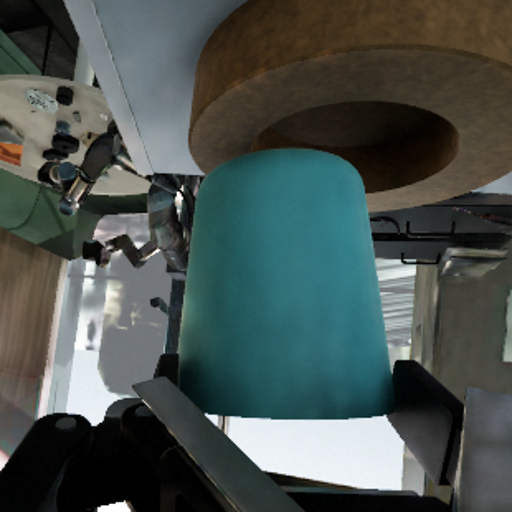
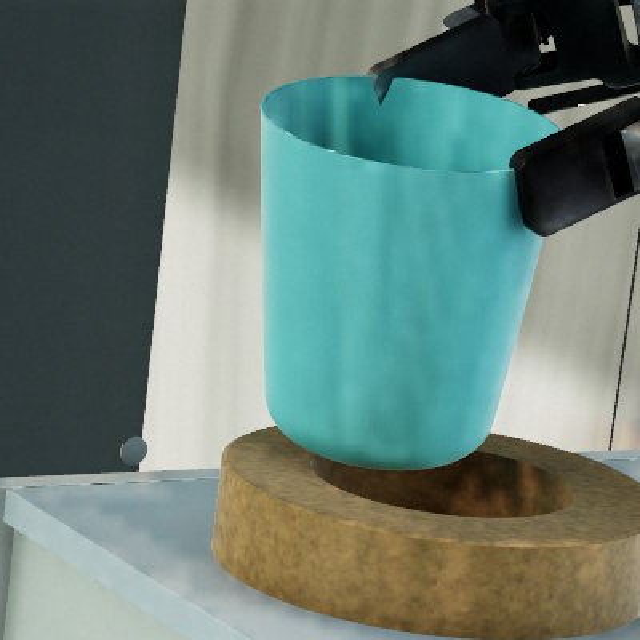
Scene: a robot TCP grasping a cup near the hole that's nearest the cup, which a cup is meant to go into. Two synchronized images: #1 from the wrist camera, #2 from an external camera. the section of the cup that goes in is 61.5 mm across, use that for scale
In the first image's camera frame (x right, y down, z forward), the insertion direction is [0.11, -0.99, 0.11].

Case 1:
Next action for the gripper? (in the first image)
Tilt the cup's tail end 5° to the left and 5° toward the viewer, pivoting on its leading end. Move the cup 24 mm to the right and 3 mm toward the viewer. Then push it straight in.
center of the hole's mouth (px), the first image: [348, 156]
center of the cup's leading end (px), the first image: [277, 171]
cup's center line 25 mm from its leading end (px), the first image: [277, 239]
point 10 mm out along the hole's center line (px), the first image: [345, 184]
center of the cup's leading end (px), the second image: [375, 438]
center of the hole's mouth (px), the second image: [443, 478]
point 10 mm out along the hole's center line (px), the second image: [448, 440]
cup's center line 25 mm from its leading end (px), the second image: [386, 347]
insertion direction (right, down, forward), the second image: [-0.13, 0.95, 0.29]
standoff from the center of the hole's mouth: 4 mm
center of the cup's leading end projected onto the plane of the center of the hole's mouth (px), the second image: [373, 453]
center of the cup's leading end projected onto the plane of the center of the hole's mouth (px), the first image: [278, 161]
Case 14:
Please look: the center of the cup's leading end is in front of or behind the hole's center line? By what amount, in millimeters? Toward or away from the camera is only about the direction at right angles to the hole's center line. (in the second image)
behind, 16 mm
